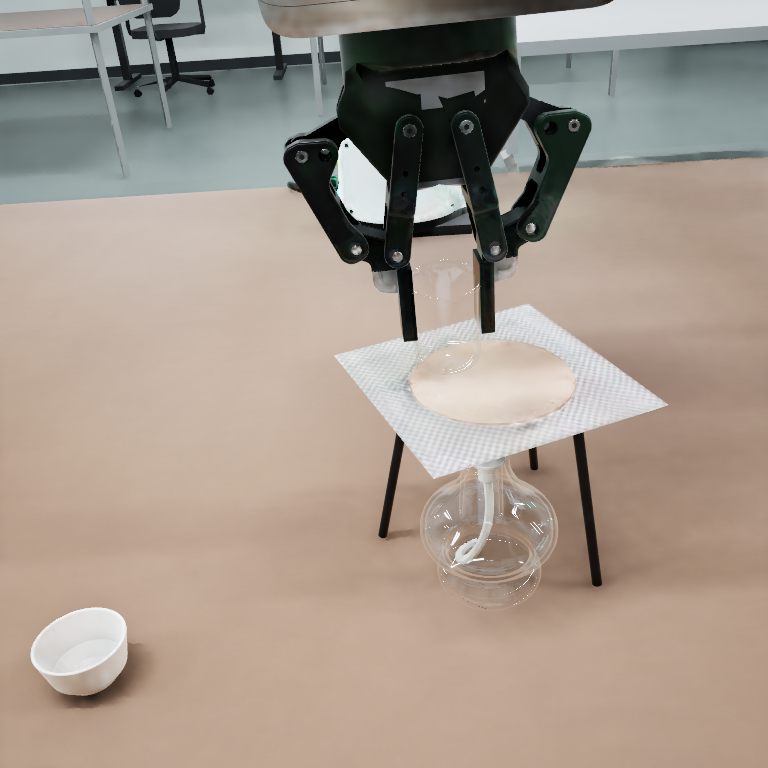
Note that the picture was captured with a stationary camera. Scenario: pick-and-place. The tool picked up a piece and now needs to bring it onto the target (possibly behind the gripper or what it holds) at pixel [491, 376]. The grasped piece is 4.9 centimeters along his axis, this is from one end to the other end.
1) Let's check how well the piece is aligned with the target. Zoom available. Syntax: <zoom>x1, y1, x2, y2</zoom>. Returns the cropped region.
<zoom>270, 110, 740, 580</zoom>
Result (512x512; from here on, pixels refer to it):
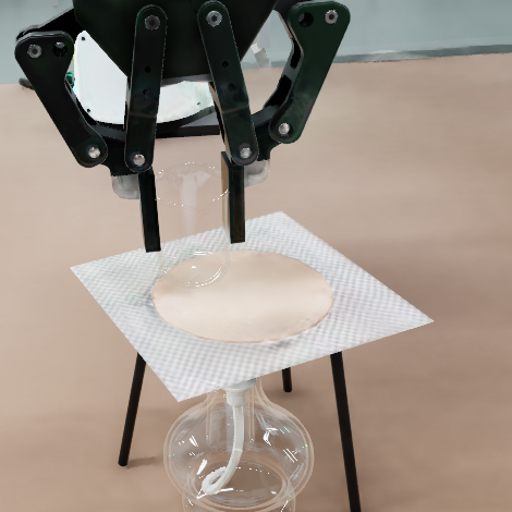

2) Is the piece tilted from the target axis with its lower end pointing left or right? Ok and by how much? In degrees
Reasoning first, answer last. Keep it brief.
Lower end at [194, 272]
30 mm back along its center line: [191, 219]
If it were straight, that would be at [193, 215]
The difference has a component of 1.6 px left
At about 2.16 px/mm, that's 1.6 / 2.16 = 0.7 mm
Its top leans asin(0.7 / 30) = 1° that way, so its lower end points right
Final answer: 1 degree right

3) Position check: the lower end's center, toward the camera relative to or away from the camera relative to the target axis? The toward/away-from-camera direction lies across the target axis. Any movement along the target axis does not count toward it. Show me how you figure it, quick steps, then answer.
Lower end at [194, 272], target at [241, 289]
Gap along the axis ≈ 4.2 mm
Pushed straight on, it lands at [194, 279]
Its miss has a component of 10.2 px away from the camera
Scale that way ≈ 1.05 px/mm
Offset = 10.2 / 1.05 = 9.7 mm
Final answer: Away

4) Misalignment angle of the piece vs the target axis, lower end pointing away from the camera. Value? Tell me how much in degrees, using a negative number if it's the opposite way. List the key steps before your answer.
Lower end at [194, 272]
30 mm back along its center line: [191, 219]
If it were straight, that would be at [193, 215]
The difference has a component of 3.0 px toward the camera
At about 0.94 px/mm, that's 3.0 / 0.94 = 3.2 mm
Its top leans asin(3.2 / 30) = 6° that way, so its lower end points away from the camera
Final answer: +6

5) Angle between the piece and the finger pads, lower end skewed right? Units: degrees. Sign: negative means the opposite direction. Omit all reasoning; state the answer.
0
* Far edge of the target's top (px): [239, 248]
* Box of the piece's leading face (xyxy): [163, 254, 225, 290]
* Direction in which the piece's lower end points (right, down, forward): [0.09, 0.80, 0.60]
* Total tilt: 6 degrees
